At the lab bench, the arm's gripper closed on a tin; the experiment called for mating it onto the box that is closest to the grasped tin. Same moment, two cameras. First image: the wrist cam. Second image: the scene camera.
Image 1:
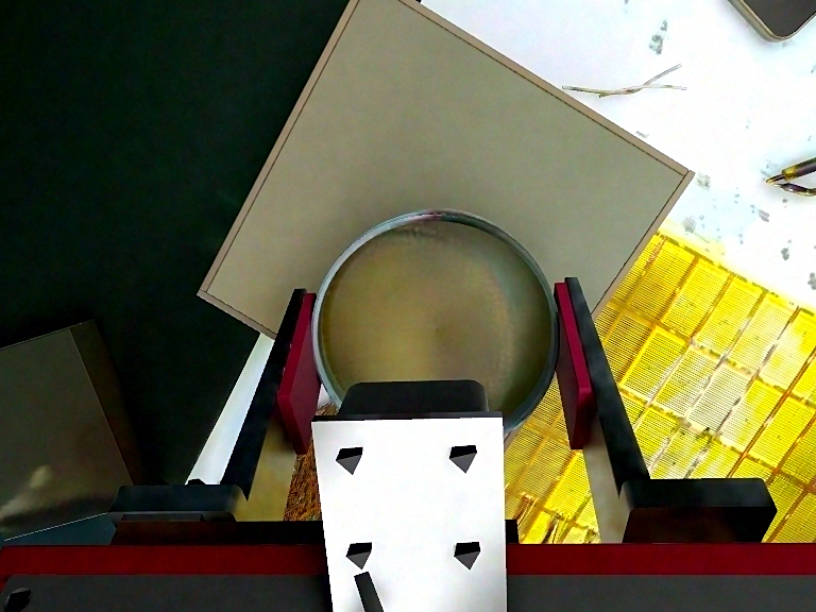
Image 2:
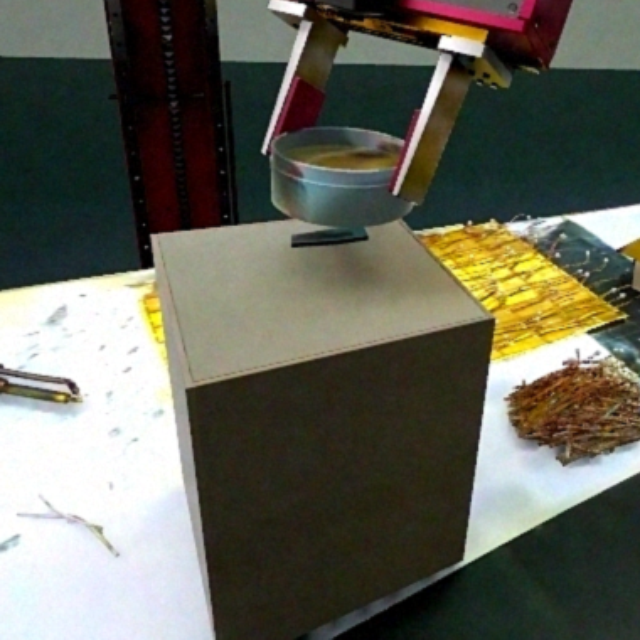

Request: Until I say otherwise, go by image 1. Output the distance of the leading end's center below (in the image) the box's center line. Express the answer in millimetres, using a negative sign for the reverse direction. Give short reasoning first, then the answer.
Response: Leading end at (437, 316), box at (433, 237)
Gap along the axis ≈ 32.8 mm
Pushed straight on, it lands at (439, 298)
Its miss has a component of 61.4 px down in the image
Scale that way ≈ 2.66 px/mm
Offset = 61.4 / 2.66 = 23.1 mm
Answer: +23.1

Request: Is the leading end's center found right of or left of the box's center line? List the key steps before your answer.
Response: Leading end at (437, 316), box at (433, 237)
Gap along the axis ≈ 32.8 mm
Pushed straight on, it lands at (439, 298)
Its miss has a component of 6.7 px right
Scale that way ≈ 2.68 px/mm
Offset = 6.7 / 2.68 = 2.5 mm
Answer: Right
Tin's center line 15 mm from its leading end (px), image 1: (435, 328)
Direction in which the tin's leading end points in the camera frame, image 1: [0.08, -0.21, 0.97]
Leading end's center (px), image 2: (344, 200)
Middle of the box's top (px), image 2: (316, 274)
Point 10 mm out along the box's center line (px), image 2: (316, 256)
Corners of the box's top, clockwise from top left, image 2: (149, 234), (392, 208), (497, 317), (183, 389)
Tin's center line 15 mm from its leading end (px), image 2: (345, 173)
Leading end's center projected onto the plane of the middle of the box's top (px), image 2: (344, 256)

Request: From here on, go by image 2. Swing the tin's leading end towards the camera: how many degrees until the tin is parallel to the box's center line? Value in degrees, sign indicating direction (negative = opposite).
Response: -1
